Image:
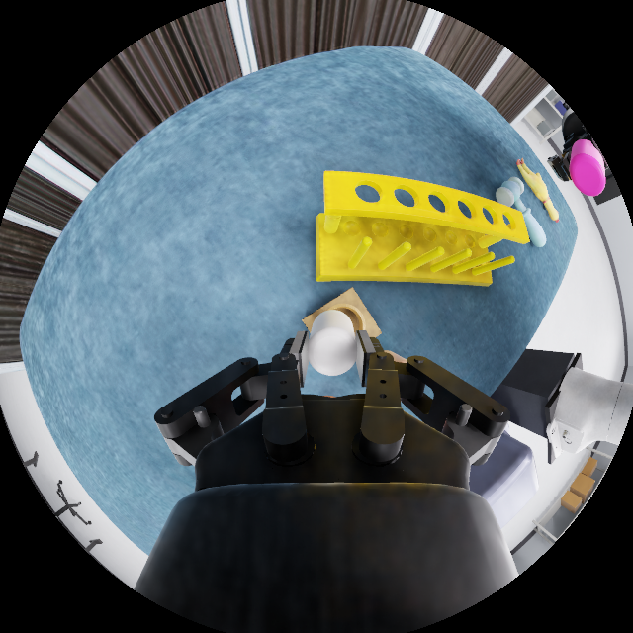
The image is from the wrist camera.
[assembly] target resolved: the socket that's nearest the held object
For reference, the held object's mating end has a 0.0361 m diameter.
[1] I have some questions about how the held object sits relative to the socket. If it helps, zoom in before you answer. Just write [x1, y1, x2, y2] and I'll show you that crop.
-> [300, 270, 410, 380]
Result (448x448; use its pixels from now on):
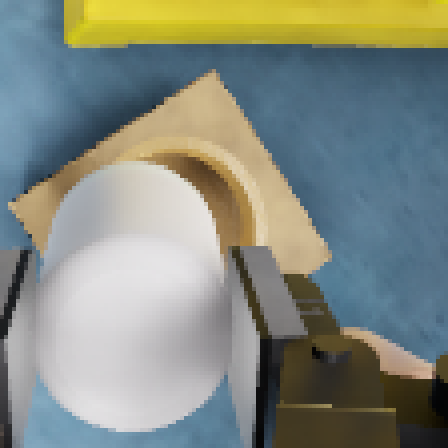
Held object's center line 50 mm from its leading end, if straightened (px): (162, 253)
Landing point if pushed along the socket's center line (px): (128, 243)
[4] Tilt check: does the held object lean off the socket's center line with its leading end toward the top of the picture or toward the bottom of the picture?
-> Up
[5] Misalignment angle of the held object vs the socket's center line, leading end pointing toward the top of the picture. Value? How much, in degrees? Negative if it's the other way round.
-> 13
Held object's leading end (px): (133, 244)
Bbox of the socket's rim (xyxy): [98, 148, 254, 309]
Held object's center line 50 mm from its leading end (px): (136, 321)
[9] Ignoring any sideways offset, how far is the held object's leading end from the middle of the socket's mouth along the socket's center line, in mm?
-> Hard to tell when looking along the axis: probably 5 to 27 mm. A side view would help.
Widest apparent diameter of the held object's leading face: 166 px
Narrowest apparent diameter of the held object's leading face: 161 px
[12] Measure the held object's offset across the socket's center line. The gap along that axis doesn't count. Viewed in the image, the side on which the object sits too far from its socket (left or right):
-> Left
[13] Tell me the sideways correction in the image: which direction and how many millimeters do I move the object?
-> Right, 11 mm
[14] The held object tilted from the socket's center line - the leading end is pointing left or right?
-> Right
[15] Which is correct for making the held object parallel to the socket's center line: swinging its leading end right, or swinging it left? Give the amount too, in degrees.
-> Left, 5 deg
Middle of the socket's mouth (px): (177, 229)
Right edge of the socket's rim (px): (255, 228)
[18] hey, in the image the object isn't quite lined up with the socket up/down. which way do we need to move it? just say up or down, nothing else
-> up
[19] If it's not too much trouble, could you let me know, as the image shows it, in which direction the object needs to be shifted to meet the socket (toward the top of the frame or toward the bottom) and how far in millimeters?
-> Toward the top of the frame, 3 mm
